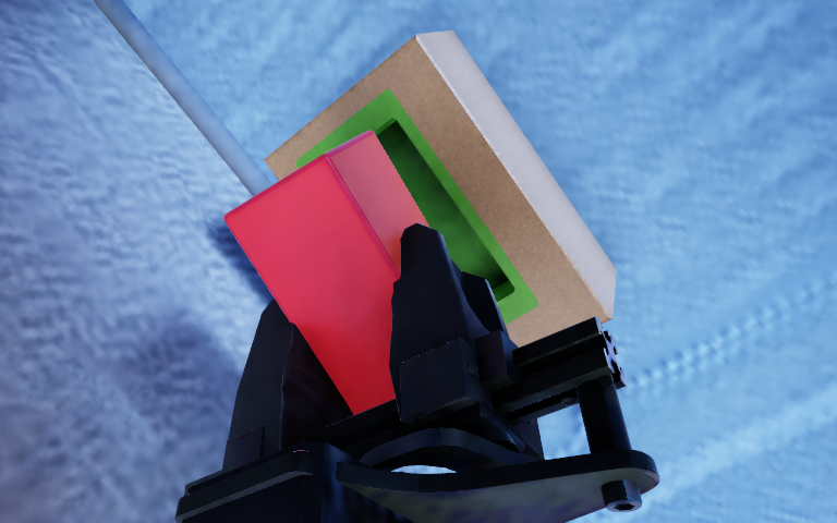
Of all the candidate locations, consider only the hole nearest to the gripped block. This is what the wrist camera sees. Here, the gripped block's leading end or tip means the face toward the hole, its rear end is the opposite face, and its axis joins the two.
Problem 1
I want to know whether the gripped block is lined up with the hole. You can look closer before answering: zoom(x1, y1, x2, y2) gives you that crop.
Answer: zoom(180, 20, 630, 470)
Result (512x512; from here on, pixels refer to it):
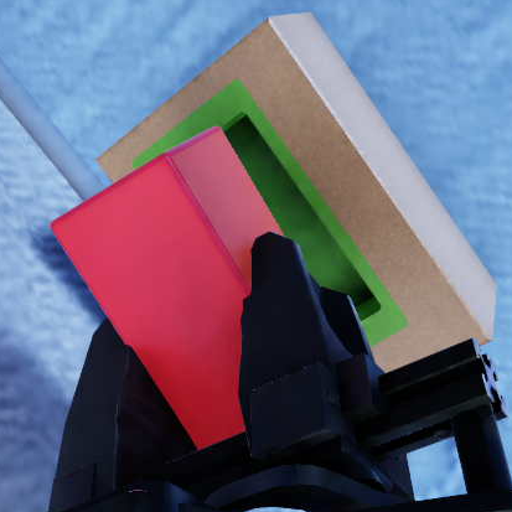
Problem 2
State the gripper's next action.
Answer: Turn the gripped block 6 deg anticlockwise, as seen from its rear end. Move the gripped block 1.3 mm to the left and 1.6 mm toward the bottom of the picture. Then slide it straight in.
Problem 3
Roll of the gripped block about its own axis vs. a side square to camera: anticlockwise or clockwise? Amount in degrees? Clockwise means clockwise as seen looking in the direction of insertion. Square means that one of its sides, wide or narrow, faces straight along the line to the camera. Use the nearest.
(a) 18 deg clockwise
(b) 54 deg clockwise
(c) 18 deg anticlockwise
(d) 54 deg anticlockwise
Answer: a
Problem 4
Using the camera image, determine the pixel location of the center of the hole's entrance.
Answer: (268, 241)
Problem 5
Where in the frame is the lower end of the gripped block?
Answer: (236, 273)
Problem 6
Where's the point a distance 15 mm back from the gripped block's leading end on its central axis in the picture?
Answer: (213, 297)
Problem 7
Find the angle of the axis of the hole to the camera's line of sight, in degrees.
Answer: 23
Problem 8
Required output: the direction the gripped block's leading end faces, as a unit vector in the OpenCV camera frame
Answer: [0.27, -0.34, 0.90]
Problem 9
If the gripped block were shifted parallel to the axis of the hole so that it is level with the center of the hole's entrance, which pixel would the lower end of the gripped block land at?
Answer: (273, 236)
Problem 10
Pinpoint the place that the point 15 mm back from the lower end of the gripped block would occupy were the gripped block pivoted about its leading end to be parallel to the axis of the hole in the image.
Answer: (213, 296)
